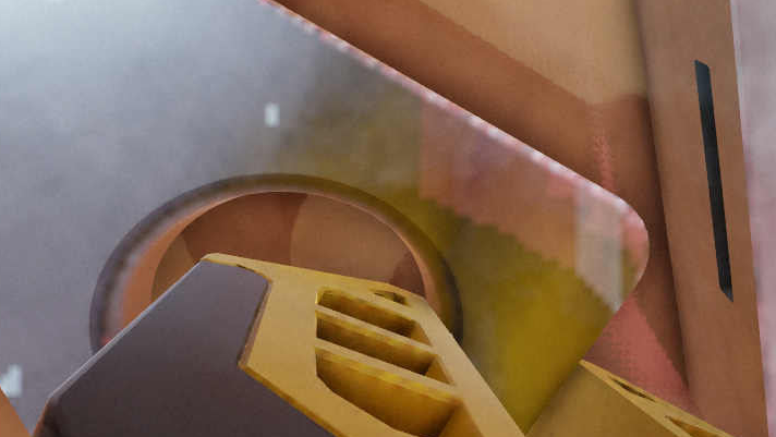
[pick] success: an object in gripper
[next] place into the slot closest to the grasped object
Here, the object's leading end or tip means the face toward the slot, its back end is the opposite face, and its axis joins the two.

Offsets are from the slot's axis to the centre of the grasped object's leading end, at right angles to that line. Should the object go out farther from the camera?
Yes

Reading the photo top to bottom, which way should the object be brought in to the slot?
Toward the top

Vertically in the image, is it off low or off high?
Low

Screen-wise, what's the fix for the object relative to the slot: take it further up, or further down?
Take it further up on the screen.
